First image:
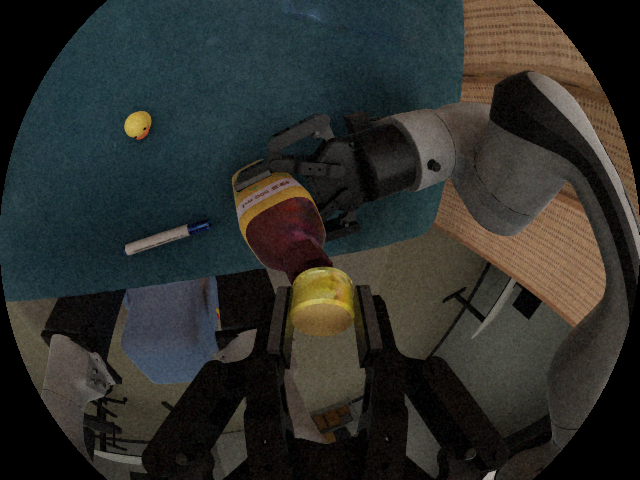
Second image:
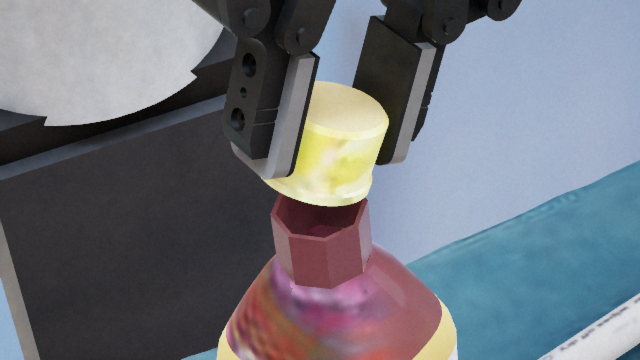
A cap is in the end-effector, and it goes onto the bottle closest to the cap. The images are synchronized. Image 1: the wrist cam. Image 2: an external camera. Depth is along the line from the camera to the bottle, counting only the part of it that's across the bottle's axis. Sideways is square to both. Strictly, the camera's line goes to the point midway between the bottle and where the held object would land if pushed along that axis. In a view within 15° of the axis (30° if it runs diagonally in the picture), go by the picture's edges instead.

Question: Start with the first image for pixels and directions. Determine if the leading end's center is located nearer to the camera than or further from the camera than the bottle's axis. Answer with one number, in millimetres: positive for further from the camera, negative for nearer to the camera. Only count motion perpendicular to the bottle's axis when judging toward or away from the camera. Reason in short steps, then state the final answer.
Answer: The first image: leading end at [322, 288], bottle at [312, 275]
The second image: leading end at [311, 175], bottle at [318, 207]
Let g be the gap along the axis, d the offset away from the first image's camera, and s the offset to the right in the first image
s ≈ 0.6 mm
In the first image it looks 9.3 mm out along the axis: 0.71 g + 0.7 d = 9.3
In the second image it looks -0.9 mm across the axis (right is positive): -0.77 d - 0.64 s = -0.9
Solving: g = 12.4 mm, d = 0.7 mm
Answer: +0.7
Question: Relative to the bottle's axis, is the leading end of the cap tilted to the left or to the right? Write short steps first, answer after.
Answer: Leading end at [322, 288]
20 mm back along its center line: [323, 317]
If it were straight, that would be at [339, 314]
The difference has a component of 15.2 px to the left
At about 2.04 px/mm, that's 15.2 / 2.04 = 7.5 mm
Its rear end leans asin(7.5 / 20) = 22° that way, so its leading end points to the right
Answer: Right
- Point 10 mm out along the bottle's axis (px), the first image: [319, 285]
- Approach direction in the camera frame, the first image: [-0.40, -0.49, 0.78]
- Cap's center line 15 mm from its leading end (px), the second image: [325, 129]
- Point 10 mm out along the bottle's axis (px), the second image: [315, 181]
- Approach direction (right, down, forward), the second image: [0.08, 0.73, 0.68]
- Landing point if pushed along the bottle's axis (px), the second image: [315, 207]
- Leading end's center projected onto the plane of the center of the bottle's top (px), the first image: [314, 275]
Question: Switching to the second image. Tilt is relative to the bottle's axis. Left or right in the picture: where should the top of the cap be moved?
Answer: Left
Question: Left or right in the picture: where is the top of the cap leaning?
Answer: Right
